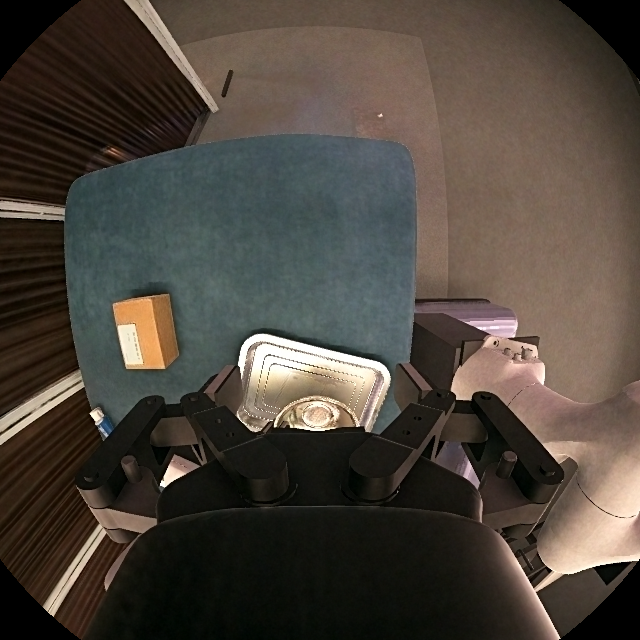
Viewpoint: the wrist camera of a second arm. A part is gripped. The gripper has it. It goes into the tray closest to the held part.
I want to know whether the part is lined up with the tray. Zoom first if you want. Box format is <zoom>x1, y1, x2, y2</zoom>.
<zoom>190, 270, 460, 540</zoom>
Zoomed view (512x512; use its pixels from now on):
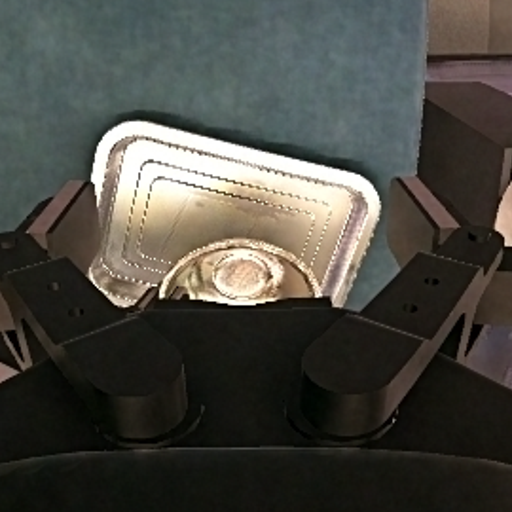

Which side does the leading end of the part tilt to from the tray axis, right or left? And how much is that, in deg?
right, 3 deg

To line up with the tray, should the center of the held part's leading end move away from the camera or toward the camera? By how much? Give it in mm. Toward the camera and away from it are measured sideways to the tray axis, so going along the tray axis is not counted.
toward, 22.8 mm

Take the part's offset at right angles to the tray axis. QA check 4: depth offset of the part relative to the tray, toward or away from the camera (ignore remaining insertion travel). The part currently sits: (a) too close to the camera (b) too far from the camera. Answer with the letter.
b

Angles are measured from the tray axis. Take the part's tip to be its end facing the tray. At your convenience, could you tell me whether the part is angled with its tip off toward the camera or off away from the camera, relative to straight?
Toward
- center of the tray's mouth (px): [224, 245]
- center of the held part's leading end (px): [241, 276]
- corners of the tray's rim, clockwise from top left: [115, 127], [375, 192], [317, 337], [85, 287]
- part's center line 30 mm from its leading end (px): [240, 298]
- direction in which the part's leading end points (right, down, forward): [0.01, -0.30, 0.95]

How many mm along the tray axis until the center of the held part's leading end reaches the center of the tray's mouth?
Can't tell exactly at this size: probably 0 to 42 mm. A closer look would settle it.
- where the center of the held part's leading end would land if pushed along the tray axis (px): [241, 267]
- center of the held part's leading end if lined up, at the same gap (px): [224, 254]
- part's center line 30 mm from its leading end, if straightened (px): [242, 295]
